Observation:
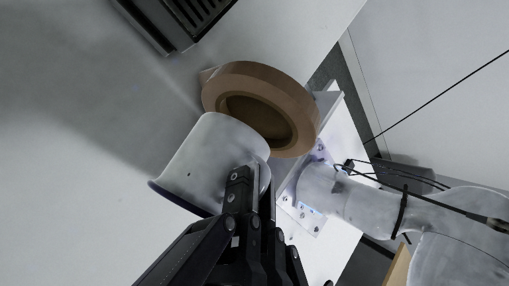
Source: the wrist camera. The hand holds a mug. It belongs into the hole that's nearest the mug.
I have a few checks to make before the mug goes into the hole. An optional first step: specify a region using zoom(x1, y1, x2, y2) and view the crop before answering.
zoom(130, 60, 350, 280)
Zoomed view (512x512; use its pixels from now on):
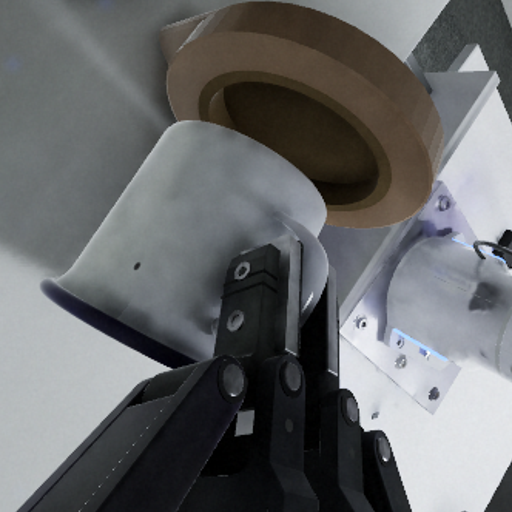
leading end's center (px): (249, 172)
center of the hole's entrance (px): (290, 151)
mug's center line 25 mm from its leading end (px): (222, 219)
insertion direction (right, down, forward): [0.41, -0.80, 0.44]
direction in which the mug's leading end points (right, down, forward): [0.44, -0.83, 0.33]
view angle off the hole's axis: 59°
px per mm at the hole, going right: 2.2
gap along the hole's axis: 15 mm
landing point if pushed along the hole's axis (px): (264, 147)
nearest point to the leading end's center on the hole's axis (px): (276, 177)
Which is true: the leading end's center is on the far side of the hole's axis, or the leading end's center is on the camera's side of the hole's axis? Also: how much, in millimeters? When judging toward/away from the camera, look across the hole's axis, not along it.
8 mm to the far side
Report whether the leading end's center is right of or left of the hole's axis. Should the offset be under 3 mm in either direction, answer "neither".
left
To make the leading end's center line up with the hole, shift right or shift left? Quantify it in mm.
11 mm right
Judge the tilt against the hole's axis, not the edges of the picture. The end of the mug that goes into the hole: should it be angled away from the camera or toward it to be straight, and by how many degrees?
Away from the camera, 7°
